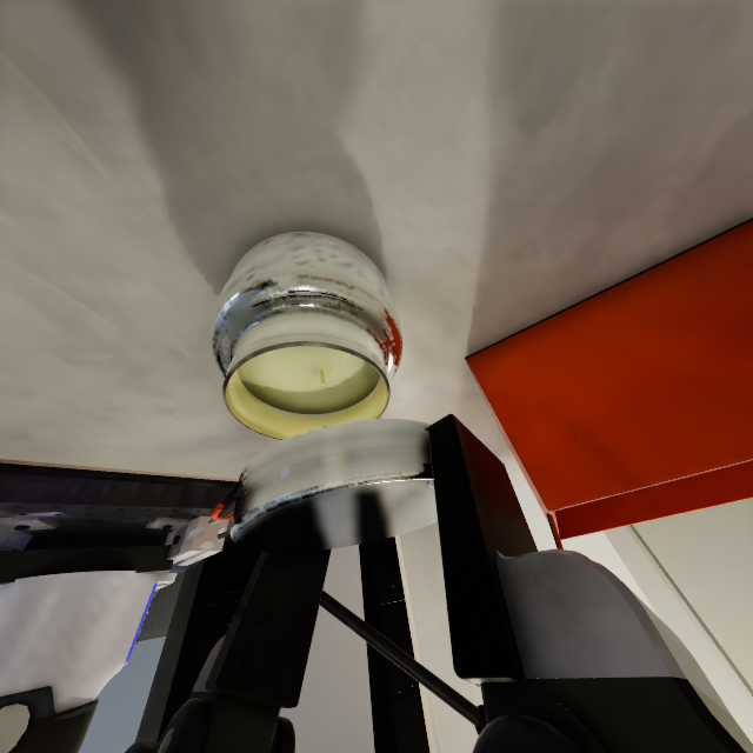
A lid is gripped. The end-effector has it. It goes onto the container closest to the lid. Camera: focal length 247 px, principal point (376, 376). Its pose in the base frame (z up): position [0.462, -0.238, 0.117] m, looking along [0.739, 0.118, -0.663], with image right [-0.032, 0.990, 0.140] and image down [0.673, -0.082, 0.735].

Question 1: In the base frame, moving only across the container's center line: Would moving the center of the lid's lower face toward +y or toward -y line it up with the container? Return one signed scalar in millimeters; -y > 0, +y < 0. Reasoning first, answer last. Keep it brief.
Move to the right ≈ -13.9 mm, along [0.09, 1.00, 0.00]
Move away from the viewer ≈ 0.8 mm, along [1.00, -0.09, 0.00]
y: -13.9 × 1.0 + 0.8 × -0.09 = -14.0 mm
So: 14.0
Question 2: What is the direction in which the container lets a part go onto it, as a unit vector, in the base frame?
[0.00, 0.00, -1.00]
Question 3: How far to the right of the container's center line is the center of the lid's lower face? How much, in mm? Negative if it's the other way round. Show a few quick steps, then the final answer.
Leading end at (356, 475), container at (312, 404)
Gap along the axis ≈ 28.0 mm
Pushed straight on, it lands at (350, 401)
Its miss has a component of 37.8 px to the right
Scale that way ≈ 2.72 px/mm
Offset = 37.8 / 2.72 = 13.9 mm
So: 13.9
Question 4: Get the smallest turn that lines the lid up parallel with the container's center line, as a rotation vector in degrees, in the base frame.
[2, 0, 0]
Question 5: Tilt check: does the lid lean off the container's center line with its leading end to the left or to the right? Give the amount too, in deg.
2° left
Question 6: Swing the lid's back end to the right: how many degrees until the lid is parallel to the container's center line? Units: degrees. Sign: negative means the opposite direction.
-2
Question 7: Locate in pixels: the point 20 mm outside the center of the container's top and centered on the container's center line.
(310, 455)
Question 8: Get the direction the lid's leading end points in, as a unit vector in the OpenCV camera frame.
[-0.17, -0.73, 0.66]
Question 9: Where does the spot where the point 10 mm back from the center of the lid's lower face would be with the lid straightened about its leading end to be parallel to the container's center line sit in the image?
(360, 512)
